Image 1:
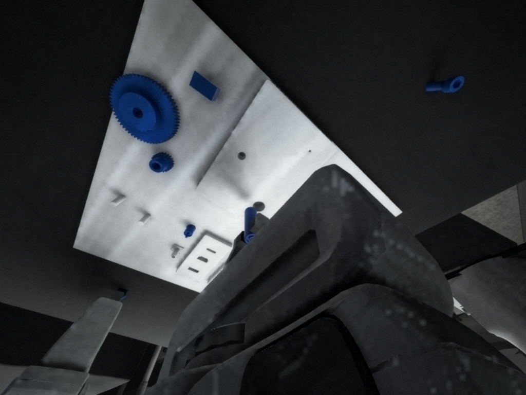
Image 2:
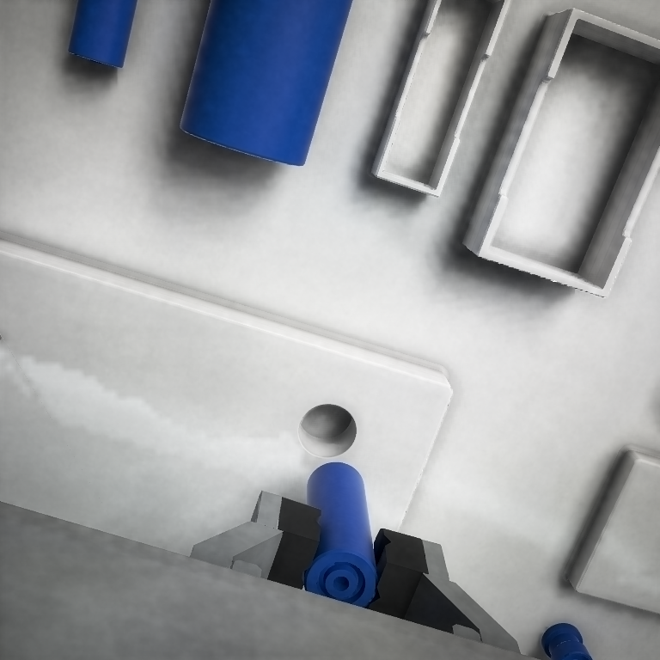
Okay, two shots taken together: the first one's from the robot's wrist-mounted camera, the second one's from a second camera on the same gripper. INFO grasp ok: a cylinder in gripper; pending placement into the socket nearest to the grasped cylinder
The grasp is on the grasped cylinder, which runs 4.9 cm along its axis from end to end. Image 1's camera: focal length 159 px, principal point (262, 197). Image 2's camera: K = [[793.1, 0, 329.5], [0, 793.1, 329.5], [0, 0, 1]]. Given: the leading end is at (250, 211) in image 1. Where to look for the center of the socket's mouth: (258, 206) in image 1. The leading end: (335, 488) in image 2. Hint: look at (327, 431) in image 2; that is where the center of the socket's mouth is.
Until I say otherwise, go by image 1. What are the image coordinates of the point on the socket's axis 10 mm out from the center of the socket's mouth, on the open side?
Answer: (258, 210)
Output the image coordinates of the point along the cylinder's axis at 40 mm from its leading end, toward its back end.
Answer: (251, 233)
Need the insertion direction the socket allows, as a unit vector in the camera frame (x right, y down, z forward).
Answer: [-0.03, -0.51, 0.86]
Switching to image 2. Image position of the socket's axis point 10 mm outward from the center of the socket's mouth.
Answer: (329, 445)
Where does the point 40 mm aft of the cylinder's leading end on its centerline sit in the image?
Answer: (339, 562)
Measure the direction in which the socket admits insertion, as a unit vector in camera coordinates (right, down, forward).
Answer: [-0.05, -0.28, 0.96]
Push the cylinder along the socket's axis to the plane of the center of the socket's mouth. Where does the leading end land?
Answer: (332, 464)
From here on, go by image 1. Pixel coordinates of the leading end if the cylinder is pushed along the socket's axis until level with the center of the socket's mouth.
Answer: (251, 205)
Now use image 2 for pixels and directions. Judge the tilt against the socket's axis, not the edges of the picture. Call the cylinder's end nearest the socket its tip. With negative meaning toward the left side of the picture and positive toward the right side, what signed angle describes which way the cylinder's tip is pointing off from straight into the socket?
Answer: +1.6°
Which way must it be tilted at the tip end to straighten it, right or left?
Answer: left
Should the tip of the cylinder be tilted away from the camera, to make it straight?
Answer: No
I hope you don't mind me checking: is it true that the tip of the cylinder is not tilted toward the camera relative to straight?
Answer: Yes
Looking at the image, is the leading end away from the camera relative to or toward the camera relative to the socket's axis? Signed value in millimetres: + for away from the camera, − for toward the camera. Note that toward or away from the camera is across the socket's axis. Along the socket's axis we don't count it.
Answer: 10.6
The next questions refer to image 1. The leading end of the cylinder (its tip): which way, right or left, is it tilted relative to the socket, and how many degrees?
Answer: Left, 3.7°
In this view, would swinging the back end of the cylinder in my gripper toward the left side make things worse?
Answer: No
